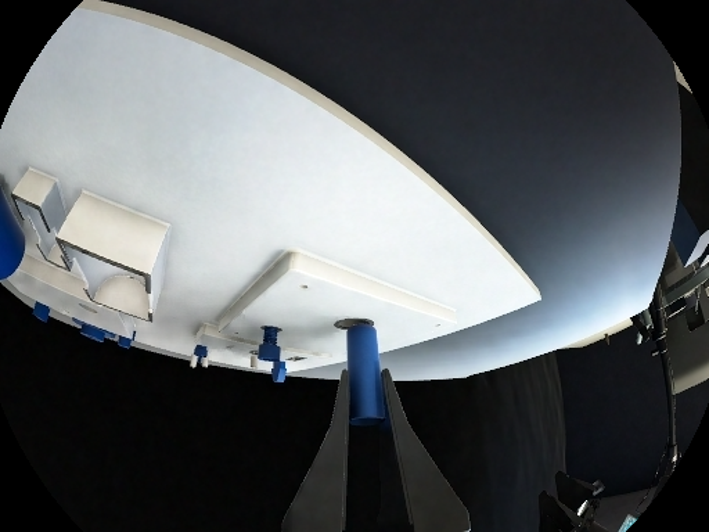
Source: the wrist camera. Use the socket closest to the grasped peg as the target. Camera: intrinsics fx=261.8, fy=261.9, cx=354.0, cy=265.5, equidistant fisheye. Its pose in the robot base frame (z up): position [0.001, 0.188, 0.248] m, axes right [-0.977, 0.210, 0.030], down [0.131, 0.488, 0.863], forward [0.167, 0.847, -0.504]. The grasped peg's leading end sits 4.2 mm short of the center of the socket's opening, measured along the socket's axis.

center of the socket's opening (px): x=354, y=324
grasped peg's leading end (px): x=361, y=331
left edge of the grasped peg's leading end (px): x=346, y=332
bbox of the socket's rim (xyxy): [338, 319, 370, 329]
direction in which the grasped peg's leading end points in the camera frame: [-0.03, -0.66, 0.75]
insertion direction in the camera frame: [-0.03, -0.86, 0.50]
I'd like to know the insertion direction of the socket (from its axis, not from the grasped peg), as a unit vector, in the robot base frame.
[0.00, 0.00, -1.00]
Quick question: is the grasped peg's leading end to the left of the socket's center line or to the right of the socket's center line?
right
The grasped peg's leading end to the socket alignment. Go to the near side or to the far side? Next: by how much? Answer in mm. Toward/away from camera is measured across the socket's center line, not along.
Hard to tell from this view: somewhere between 3 mm to the near side and 8 mm to the far side. I'd look again from closer, or from another side.
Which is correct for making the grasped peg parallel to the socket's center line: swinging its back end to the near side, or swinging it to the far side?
far side
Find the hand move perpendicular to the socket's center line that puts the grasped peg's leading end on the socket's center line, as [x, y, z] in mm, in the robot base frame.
[3.7, -0.6, 0.0]
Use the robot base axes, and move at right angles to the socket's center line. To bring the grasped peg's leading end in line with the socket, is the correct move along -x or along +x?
+x
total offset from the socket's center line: 4 mm
